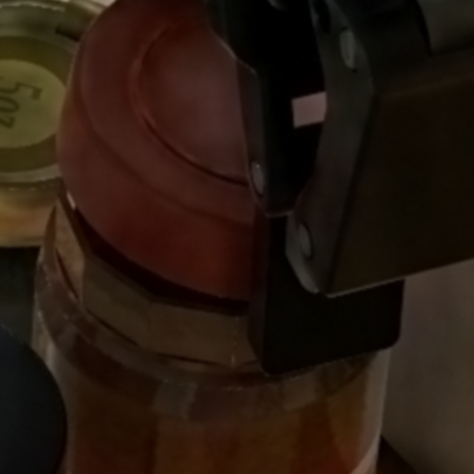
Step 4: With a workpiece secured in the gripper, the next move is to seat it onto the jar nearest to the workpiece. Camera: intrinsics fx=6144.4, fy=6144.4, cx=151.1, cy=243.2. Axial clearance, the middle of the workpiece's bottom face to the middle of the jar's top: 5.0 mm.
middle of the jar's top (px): (223, 190)
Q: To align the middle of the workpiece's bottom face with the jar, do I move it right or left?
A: left
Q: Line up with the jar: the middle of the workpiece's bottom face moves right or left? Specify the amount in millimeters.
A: 2.2 mm left
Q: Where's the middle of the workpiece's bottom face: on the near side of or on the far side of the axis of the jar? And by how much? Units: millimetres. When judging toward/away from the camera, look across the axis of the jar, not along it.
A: 0.4 mm to the far side
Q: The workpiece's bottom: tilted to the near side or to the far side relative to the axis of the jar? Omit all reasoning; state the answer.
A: near side
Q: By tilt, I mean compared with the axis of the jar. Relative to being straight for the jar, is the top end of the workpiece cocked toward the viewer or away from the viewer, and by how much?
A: Away from the viewer, 3°
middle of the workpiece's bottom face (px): (240, 166)
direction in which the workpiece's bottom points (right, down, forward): [-0.18, 0.69, 0.70]
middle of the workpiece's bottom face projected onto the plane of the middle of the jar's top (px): (238, 189)
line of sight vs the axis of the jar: 42 degrees
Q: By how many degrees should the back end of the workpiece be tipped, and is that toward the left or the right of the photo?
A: 8°, toward the left.
